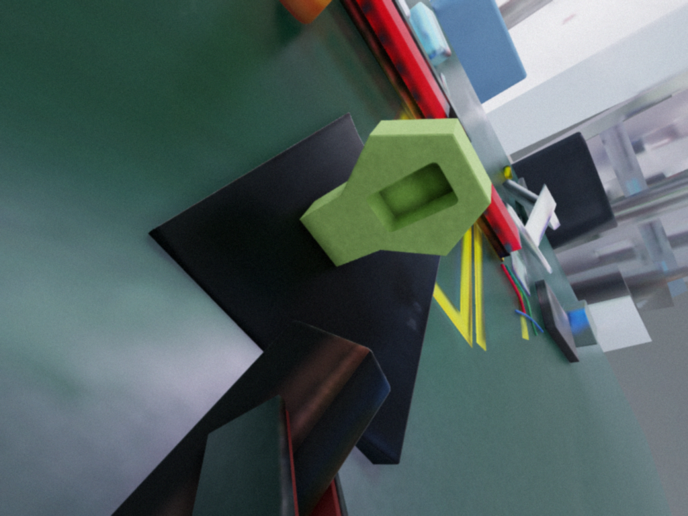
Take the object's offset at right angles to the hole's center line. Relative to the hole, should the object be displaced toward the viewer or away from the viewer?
Toward the viewer
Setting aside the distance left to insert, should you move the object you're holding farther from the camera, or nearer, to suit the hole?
Nearer
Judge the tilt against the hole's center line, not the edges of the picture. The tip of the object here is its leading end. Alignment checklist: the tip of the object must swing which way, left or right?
left
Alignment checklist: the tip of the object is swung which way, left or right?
right
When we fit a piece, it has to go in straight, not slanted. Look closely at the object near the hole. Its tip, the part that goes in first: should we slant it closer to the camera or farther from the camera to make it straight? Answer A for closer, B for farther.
B
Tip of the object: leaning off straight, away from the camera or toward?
Toward
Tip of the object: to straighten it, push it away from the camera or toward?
Away
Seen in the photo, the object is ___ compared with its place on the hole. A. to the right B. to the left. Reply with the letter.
B
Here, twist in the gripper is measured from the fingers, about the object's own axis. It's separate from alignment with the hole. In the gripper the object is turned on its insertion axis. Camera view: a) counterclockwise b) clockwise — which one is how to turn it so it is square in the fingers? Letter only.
a
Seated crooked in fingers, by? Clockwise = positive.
+5.5°
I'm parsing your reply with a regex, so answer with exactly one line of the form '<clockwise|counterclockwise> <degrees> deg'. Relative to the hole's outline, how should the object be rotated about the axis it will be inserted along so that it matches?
counterclockwise 15.7 deg
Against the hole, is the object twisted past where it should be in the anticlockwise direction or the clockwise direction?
clockwise
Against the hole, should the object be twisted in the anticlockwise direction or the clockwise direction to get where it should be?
anticlockwise
